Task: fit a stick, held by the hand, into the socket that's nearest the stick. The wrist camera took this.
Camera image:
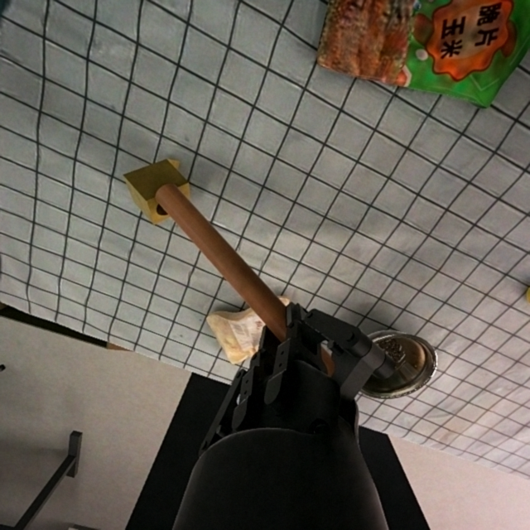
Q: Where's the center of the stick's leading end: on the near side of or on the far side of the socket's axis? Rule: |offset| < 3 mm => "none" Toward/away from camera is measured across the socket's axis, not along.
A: Near side

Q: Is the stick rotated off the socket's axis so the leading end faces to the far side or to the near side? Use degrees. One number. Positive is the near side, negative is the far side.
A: 0
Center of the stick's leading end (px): (166,193)
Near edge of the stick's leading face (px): (160,186)
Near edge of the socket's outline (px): (162,200)
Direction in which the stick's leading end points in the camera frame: [-0.67, -0.72, 0.15]
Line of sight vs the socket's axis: 55 deg
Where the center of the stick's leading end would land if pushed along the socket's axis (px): (166,193)
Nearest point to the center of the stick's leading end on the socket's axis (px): (167,206)
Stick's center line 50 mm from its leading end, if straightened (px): (196,226)
